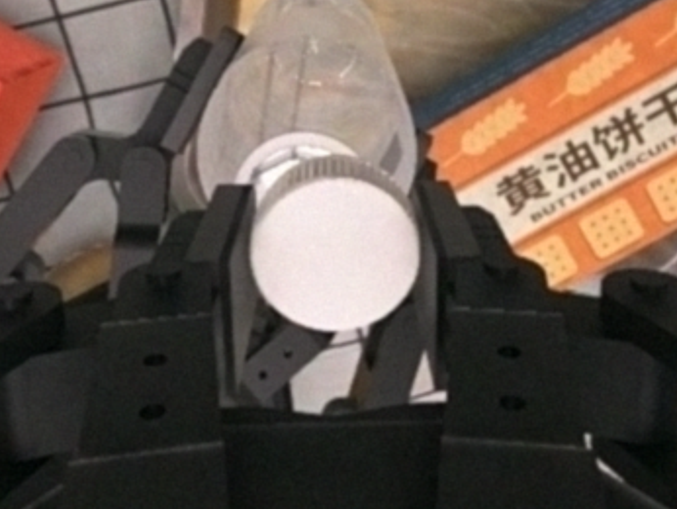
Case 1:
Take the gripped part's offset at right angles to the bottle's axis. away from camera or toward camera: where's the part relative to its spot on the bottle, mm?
toward camera, 4 mm
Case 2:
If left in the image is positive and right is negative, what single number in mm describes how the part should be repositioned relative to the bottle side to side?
+7 mm
